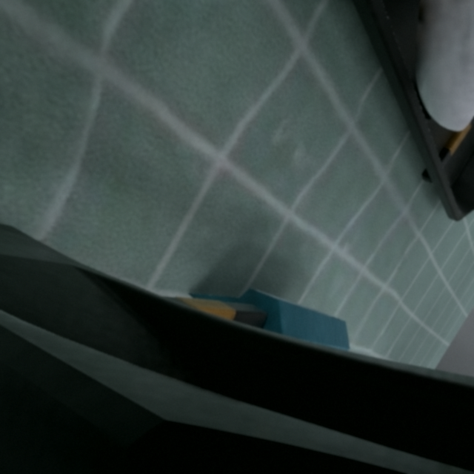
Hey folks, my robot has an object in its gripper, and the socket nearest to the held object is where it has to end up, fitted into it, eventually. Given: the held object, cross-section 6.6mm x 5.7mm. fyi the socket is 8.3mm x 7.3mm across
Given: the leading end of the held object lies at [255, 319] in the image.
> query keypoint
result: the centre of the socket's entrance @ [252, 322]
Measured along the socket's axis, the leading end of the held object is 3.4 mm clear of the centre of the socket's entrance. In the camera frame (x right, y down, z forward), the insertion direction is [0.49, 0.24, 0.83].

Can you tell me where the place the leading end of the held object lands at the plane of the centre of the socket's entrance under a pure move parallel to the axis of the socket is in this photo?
[261, 320]
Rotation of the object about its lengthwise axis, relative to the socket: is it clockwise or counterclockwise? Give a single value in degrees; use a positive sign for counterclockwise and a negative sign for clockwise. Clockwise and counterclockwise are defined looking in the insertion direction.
-6.4
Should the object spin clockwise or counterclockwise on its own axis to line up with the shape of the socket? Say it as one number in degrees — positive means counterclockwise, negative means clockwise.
6.4
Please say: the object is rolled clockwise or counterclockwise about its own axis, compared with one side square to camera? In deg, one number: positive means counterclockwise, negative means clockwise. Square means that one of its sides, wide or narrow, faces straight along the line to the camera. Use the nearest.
-25.0
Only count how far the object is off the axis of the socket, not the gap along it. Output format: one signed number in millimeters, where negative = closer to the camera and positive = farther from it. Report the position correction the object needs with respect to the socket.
2.5
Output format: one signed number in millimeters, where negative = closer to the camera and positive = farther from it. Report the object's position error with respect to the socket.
-2.5
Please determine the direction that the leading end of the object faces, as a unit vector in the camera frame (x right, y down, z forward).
[0.48, 0.16, 0.86]
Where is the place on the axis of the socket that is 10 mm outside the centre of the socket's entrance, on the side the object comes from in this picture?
[234, 318]
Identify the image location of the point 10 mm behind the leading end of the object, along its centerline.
[238, 318]
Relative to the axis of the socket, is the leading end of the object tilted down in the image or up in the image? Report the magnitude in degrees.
4.5° up
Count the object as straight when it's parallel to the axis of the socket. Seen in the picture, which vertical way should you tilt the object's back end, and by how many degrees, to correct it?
Up, 4.5°
